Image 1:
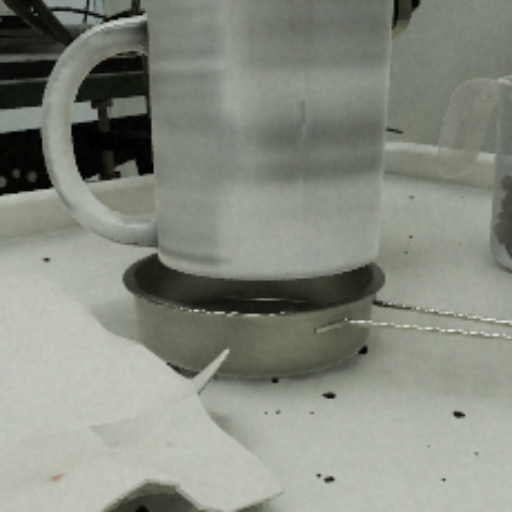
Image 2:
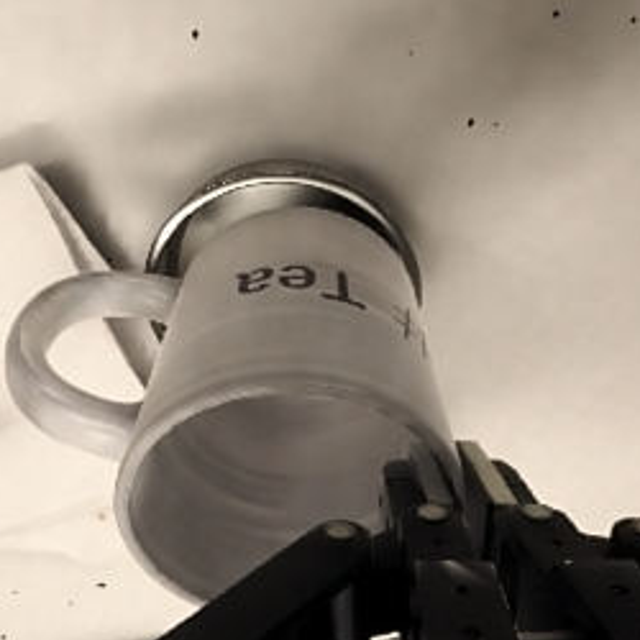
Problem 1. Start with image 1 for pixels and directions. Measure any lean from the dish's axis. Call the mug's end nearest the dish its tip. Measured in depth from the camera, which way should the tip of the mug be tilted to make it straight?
Away from the camera
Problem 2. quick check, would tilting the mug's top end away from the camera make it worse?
yes
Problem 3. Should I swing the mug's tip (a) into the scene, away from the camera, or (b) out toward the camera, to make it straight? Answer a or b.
a
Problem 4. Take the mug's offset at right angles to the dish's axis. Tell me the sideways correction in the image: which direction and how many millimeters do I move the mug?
Left, 5 mm
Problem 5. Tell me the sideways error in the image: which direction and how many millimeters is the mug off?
Right, 5 mm
